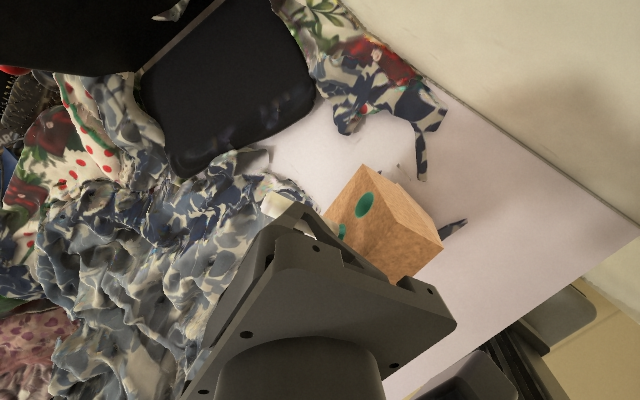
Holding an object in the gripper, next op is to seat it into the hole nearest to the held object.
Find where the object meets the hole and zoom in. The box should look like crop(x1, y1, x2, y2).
crop(240, 150, 370, 280)
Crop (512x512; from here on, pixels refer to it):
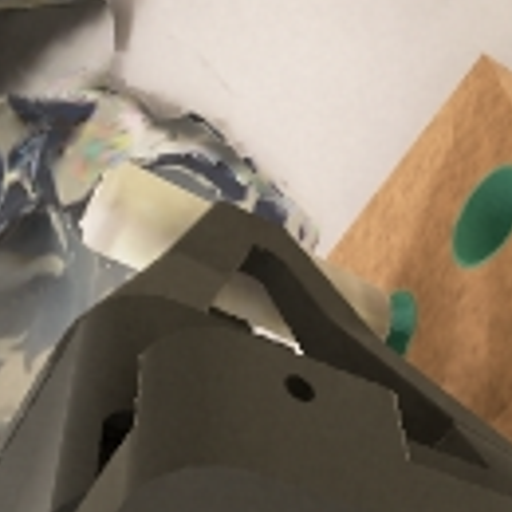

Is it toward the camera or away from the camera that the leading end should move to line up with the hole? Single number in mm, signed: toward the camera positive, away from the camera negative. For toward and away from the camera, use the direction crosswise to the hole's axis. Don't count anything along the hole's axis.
-2

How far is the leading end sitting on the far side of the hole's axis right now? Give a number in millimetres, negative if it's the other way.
-2
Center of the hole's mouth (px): (383, 339)
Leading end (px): (375, 333)
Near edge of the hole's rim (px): (405, 350)
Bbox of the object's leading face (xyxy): [355, 298, 397, 369]
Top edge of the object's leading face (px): (392, 298)
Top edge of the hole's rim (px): (405, 294)
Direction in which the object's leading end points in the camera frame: [0.86, 0.44, 0.26]
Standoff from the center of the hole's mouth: 3 mm
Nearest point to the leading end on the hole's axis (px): (370, 333)
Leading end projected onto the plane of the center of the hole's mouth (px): (389, 339)
